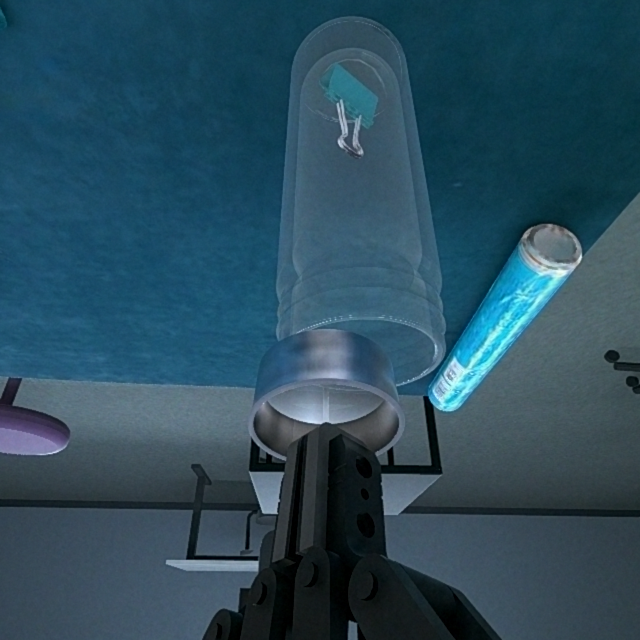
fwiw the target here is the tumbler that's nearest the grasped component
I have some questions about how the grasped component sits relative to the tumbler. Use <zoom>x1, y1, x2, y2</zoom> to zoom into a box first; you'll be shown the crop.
<zoom>150, 170, 520, 540</zoom>
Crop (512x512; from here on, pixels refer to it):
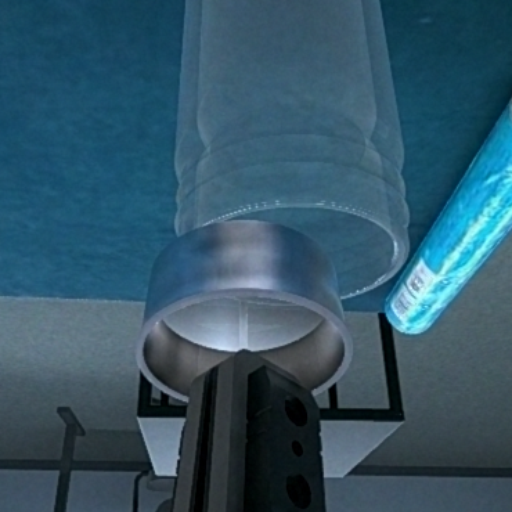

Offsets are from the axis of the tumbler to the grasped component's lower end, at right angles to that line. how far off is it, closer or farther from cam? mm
closer, 4.0 mm
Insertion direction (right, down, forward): [0.01, -0.85, 0.53]
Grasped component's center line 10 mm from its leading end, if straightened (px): [242, 320]
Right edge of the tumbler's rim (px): [395, 259]
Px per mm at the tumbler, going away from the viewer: 1.7
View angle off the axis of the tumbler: 63°
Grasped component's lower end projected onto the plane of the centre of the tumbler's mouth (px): [242, 255]
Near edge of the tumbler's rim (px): [294, 208]
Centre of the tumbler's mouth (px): [291, 261]
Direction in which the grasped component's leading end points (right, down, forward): [0.00, -0.70, 0.71]

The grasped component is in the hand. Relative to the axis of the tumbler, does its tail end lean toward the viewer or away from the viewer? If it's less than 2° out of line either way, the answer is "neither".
Toward

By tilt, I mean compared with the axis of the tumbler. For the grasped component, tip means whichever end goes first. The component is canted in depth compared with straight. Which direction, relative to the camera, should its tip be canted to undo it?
Toward the camera
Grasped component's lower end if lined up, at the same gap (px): [293, 289]
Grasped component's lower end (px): [242, 284]

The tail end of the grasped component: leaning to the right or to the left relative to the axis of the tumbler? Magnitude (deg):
1° right
